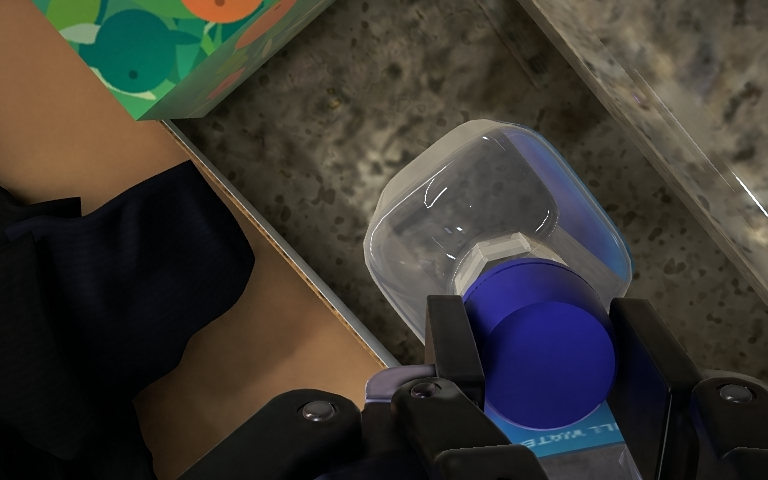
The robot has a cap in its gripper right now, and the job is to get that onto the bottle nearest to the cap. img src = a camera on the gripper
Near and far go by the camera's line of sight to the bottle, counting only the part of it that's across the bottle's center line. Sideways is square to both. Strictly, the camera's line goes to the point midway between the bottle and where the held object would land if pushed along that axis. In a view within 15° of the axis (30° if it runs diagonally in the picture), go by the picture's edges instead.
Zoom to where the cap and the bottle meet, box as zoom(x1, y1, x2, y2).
zoom(380, 170, 690, 480)
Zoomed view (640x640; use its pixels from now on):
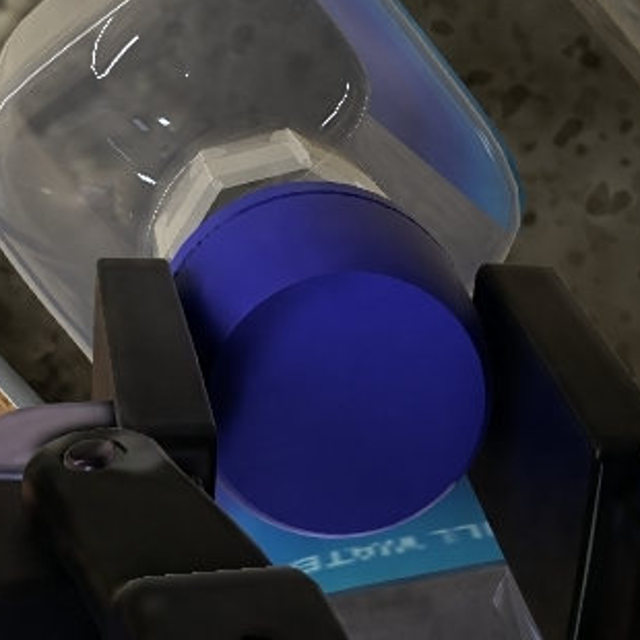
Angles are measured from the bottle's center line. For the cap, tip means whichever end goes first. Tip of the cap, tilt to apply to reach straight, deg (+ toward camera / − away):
-4°
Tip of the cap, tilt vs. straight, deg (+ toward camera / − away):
4°
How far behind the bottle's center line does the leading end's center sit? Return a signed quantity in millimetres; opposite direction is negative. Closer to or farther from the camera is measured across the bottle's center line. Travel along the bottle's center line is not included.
4.5
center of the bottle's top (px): [288, 278]
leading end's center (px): [305, 329]
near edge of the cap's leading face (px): [237, 194]
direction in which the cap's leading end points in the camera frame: [0.00, -0.22, 0.98]
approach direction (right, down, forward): [0.04, -0.16, 0.99]
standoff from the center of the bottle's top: 3.5 mm
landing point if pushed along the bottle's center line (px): [301, 320]
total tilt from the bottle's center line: 4°
